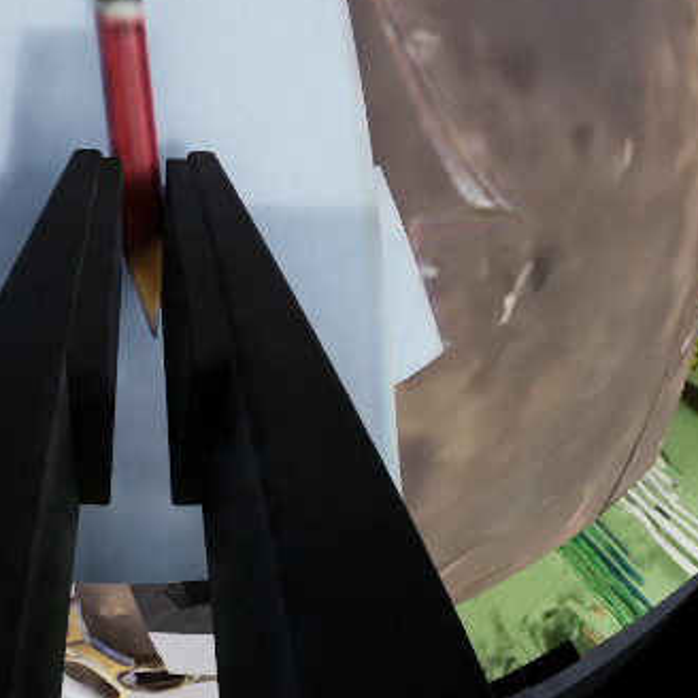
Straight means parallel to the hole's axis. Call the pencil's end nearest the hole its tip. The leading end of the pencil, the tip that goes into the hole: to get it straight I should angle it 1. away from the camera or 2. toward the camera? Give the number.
2
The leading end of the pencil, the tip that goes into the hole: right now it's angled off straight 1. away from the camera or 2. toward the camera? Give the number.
1
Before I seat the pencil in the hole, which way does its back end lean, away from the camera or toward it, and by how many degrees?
Toward the camera, by 2 degrees.
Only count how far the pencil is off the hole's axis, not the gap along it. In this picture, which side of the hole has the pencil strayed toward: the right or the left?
It has strayed toward the right.
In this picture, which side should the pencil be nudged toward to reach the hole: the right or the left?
It should be nudged toward the left.
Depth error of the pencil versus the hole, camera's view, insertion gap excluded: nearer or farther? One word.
nearer
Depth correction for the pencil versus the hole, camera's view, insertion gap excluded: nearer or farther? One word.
farther
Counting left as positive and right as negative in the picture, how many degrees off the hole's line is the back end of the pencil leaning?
-6°
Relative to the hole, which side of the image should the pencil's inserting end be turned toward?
Right
